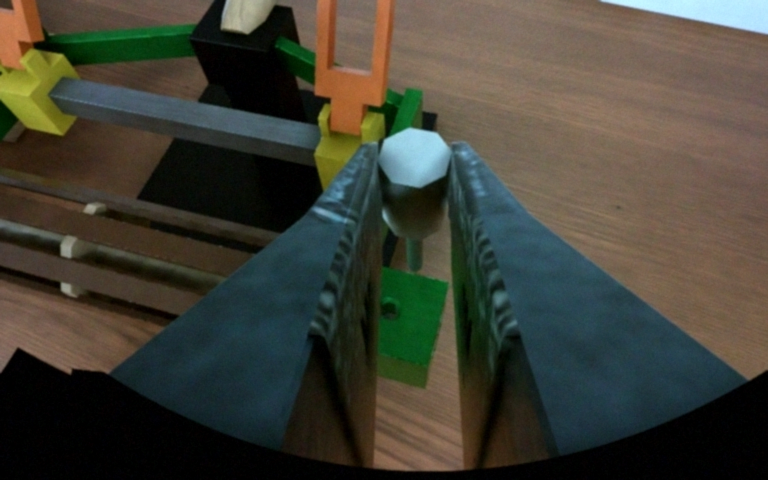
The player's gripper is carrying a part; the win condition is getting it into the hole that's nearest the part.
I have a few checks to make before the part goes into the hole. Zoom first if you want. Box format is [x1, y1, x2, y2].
[330, 210, 510, 390]
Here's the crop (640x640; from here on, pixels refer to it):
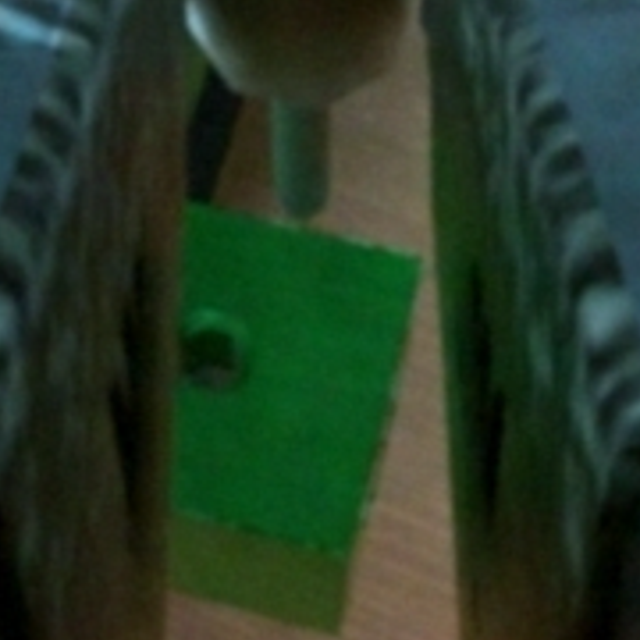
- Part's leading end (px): (304, 213)
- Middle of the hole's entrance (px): (208, 354)
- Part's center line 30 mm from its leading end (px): (302, 27)
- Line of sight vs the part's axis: 24.5°
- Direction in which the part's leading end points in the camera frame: [0.06, 0.47, 0.88]

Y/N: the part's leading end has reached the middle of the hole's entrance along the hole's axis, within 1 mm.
No
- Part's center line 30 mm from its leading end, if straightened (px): (308, 16)
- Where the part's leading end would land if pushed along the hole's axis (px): (302, 279)

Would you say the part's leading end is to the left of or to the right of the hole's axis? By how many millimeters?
Right, 8.4 mm

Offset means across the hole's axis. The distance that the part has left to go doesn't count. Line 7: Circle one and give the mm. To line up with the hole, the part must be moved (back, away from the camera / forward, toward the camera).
Forward, toward the camera, 6.8 mm

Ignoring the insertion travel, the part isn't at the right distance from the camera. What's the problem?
It's too far from the camera.

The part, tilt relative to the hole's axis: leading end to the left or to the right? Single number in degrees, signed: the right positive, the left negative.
0.8

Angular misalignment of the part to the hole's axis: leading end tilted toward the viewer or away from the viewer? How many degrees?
Away, 1.6°

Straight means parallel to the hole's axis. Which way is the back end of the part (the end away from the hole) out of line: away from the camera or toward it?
Toward it
